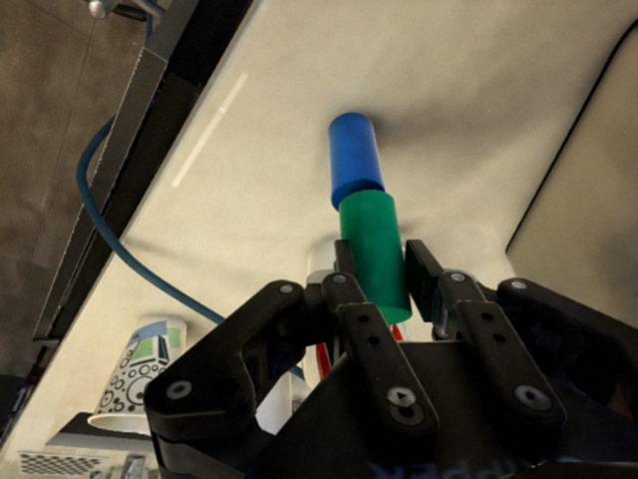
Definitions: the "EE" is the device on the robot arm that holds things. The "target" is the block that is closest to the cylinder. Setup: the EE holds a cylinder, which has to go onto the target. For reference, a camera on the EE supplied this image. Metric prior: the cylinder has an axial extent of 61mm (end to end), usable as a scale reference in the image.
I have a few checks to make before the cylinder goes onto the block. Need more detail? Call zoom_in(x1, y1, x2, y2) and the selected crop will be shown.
zoom_in(220, 110, 450, 340)
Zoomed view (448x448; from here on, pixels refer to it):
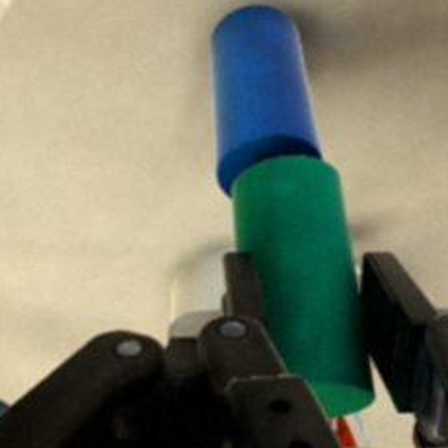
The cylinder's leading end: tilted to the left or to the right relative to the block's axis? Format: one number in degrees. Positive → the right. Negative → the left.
+1
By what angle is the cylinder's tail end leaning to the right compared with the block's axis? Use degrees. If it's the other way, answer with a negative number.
-1
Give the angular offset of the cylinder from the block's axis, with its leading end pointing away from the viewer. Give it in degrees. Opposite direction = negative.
-10
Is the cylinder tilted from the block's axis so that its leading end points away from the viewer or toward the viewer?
toward
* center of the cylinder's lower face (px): (285, 186)
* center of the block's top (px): (270, 174)
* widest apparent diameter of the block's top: 108 px
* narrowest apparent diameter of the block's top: 74 px
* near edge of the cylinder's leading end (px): (281, 154)
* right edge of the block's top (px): (324, 166)
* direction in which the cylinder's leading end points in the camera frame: [-0.03, -0.88, 0.48]
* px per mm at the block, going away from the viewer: 2.5
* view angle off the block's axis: 46°
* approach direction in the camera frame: [-0.02, -0.79, 0.62]
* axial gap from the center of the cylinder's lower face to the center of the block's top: 5.3 mm
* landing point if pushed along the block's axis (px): (283, 172)
